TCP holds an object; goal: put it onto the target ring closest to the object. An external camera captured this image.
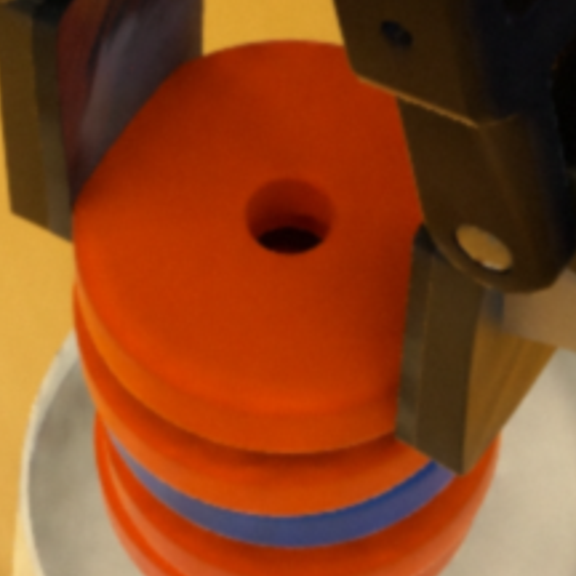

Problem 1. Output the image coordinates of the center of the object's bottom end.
(288, 271)
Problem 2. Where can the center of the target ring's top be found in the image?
(281, 284)
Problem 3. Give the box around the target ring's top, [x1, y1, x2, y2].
[76, 102, 488, 478]
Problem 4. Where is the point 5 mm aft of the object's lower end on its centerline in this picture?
(288, 243)
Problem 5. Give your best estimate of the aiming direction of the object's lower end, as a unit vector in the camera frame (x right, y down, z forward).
[0.06, 0.48, 0.87]
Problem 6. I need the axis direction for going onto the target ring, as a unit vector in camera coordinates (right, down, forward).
[0.10, 0.42, 0.90]
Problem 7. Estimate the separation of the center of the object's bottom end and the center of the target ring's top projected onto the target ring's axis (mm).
2.8 mm
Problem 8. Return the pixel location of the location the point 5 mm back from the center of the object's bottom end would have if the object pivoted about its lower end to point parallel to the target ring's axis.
(287, 246)
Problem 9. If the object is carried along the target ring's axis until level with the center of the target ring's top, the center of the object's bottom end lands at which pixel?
(289, 285)
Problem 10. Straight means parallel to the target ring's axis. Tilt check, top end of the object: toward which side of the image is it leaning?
Right
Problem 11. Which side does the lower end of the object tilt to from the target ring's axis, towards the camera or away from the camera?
Towards
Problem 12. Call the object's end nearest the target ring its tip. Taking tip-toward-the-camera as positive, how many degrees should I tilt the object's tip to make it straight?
-4 degrees
